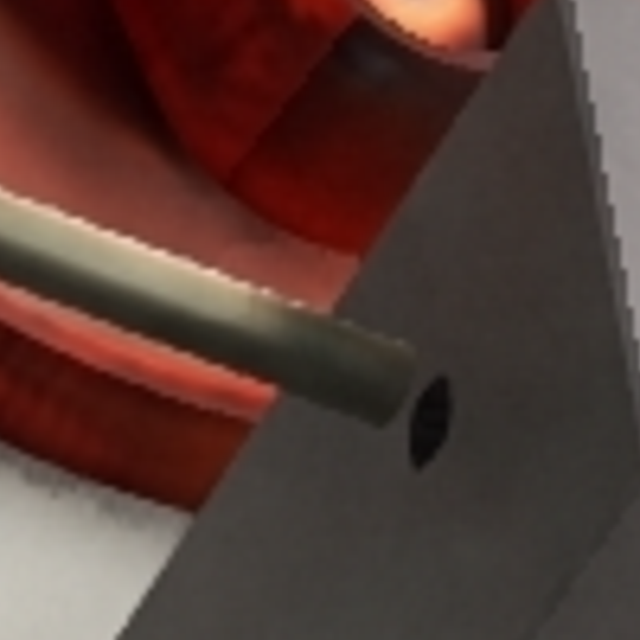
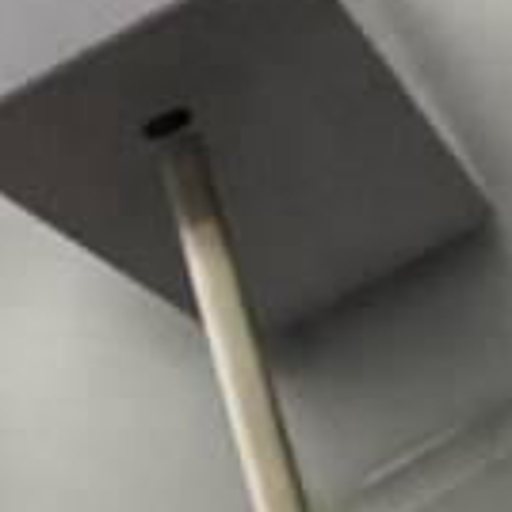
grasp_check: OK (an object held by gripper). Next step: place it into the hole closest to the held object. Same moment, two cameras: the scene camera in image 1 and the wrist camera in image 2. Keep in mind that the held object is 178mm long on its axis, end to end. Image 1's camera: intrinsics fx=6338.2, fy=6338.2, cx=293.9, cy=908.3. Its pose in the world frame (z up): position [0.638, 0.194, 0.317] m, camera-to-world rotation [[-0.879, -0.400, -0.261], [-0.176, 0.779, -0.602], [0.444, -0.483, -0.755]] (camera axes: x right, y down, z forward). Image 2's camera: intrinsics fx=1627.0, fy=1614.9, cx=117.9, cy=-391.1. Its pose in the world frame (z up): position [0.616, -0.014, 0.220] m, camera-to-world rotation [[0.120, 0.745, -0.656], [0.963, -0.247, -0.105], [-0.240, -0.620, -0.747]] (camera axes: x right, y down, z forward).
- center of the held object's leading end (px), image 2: (179, 144)
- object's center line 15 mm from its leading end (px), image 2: (223, 300)
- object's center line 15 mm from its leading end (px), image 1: (149, 292)
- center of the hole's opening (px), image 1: (430, 422)

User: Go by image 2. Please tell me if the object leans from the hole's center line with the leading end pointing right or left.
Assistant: right

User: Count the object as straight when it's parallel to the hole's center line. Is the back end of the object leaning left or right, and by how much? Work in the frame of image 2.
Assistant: Left, 7°
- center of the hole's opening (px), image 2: (167, 124)
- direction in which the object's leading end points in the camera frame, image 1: [0.89, 0.31, 0.34]
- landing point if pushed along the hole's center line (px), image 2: (165, 111)
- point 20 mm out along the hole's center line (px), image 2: (248, 320)
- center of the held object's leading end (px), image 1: (395, 387)

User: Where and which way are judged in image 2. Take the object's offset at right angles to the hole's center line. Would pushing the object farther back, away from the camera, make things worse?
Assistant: No

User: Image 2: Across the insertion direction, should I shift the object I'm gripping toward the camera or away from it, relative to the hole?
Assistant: I should shift it away from the camera.
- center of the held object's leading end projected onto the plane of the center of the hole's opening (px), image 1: (453, 403)
